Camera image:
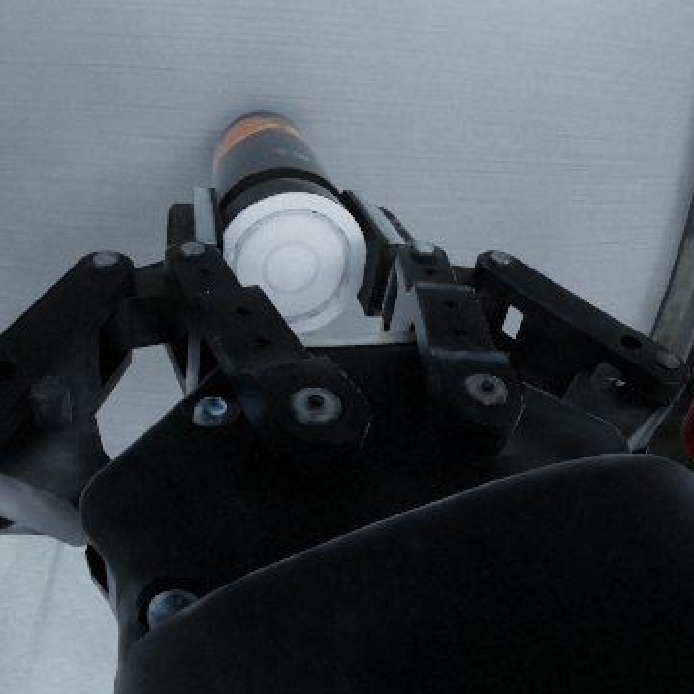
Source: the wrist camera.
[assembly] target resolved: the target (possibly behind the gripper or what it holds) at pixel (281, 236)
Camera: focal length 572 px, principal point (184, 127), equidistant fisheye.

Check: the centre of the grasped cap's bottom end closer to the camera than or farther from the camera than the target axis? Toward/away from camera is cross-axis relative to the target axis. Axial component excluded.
Farther

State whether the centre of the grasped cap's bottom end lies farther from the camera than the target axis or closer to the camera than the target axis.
Farther

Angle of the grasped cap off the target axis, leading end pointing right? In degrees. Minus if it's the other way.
-4

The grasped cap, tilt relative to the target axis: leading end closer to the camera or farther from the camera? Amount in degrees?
0°

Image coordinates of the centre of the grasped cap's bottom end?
(283, 249)

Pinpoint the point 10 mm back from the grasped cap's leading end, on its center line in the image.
(289, 264)

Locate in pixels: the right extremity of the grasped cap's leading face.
(353, 229)

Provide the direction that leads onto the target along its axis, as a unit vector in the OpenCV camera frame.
[0.07, -0.21, 0.97]

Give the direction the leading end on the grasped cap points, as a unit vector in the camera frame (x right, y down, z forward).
[0.00, -0.19, 0.98]

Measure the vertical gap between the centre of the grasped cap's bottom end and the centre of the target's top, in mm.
3.2 mm

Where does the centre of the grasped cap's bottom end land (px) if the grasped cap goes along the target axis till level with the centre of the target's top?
(282, 244)
